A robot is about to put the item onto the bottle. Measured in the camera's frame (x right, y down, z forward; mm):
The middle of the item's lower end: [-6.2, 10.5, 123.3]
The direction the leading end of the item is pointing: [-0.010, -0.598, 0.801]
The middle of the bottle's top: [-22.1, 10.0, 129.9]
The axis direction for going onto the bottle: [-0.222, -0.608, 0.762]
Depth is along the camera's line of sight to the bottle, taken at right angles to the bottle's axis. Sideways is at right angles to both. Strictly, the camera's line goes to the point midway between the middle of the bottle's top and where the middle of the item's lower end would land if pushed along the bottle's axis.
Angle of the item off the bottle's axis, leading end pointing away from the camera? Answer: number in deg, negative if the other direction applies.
3

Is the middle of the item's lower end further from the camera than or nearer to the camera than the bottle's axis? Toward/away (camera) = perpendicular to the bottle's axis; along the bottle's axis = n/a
Nearer

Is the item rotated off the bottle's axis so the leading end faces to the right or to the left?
Right

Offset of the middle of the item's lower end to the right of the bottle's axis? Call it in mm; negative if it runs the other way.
15
